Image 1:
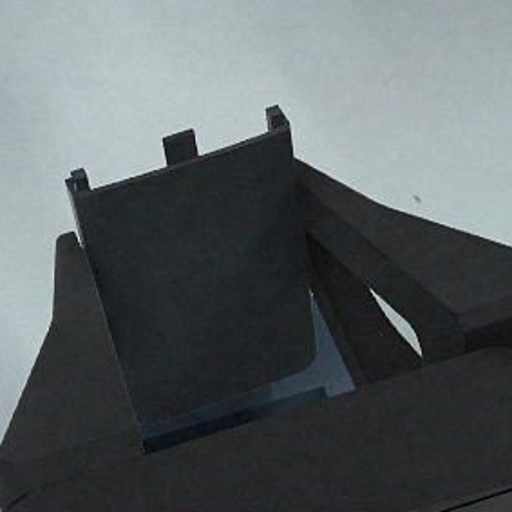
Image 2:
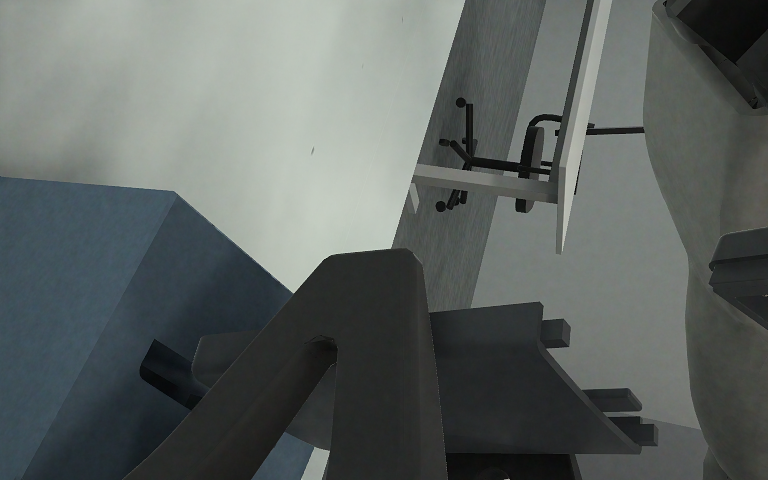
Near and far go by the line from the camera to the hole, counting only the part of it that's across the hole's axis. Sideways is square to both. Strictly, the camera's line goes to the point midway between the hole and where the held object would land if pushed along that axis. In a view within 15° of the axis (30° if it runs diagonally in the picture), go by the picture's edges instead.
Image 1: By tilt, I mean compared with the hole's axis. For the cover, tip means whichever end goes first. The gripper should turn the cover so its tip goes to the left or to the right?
So the tip goes to the left.
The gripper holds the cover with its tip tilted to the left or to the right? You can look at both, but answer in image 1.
The tip is tilted to the right.
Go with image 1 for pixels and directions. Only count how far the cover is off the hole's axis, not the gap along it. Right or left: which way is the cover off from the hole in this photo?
It's off to the left.
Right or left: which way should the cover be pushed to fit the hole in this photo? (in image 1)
It should be pushed to the right.
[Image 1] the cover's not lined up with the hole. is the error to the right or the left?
to the left
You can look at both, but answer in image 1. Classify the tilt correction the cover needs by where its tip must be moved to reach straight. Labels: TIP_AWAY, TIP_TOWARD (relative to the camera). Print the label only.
TIP_AWAY
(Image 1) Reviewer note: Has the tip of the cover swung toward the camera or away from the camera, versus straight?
The tip has swung 10° toward the camera.
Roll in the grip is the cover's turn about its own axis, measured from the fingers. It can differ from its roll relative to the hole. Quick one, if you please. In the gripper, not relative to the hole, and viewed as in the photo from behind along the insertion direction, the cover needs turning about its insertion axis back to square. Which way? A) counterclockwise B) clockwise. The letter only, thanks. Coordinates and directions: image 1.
B
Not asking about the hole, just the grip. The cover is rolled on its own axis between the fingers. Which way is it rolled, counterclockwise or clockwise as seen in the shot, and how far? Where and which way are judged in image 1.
Counterclockwise, 2°
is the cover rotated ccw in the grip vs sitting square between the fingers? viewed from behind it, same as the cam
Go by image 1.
yes
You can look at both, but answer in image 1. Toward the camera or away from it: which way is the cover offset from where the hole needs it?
Away
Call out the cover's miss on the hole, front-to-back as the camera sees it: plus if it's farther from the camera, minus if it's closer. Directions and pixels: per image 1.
+0.6 mm
